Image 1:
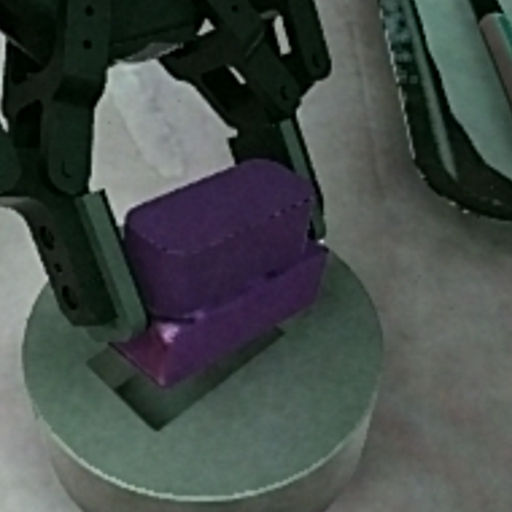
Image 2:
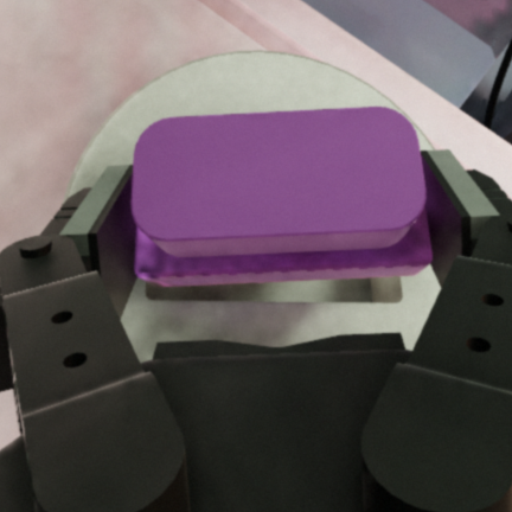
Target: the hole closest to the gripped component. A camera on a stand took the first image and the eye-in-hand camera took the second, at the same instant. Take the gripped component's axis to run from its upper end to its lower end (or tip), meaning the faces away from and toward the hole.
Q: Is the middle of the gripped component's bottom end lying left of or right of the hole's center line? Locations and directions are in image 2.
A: Left
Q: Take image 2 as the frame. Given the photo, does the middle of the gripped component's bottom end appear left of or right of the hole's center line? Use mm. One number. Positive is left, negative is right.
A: +1.1
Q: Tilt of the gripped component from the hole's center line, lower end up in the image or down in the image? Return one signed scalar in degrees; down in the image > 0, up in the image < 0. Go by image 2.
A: -4
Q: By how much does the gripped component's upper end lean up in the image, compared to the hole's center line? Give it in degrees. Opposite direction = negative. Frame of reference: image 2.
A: -4
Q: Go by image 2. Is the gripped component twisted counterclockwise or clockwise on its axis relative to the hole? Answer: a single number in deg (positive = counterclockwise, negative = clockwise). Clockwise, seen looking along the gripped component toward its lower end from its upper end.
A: +1
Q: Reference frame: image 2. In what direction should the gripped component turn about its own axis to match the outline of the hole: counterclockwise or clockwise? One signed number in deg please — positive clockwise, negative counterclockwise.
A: +1
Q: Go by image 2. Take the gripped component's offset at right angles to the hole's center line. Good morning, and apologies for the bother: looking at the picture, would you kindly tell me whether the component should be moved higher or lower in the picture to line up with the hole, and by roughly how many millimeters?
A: Lower, by 1.9 mm
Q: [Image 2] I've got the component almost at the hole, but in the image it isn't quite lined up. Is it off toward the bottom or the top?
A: top
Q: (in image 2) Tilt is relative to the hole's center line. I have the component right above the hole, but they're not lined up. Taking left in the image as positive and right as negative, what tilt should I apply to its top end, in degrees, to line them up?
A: -13°
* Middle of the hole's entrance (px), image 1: (202, 335)
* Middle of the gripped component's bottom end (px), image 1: (209, 313)
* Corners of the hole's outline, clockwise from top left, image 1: (84, 362), (242, 251), (316, 309), (156, 433)
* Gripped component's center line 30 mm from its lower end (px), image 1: (221, 227)
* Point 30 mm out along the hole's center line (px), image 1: (200, 269)
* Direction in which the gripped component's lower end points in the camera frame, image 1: [-0.07, 0.72, 0.69]
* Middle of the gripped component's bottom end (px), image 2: (281, 213)
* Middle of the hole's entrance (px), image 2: (276, 233)
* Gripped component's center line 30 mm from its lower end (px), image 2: (277, 181)
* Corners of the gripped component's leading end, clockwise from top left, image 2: (155, 156), (403, 144), (421, 275), (150, 287)
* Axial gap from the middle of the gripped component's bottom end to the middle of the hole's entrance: 11.6 mm
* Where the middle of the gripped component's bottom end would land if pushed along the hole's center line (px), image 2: (272, 225)
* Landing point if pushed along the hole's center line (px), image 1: (209, 337)
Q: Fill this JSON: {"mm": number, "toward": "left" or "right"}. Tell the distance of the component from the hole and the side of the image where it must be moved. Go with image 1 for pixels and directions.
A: {"mm": 2.1, "toward": "left"}
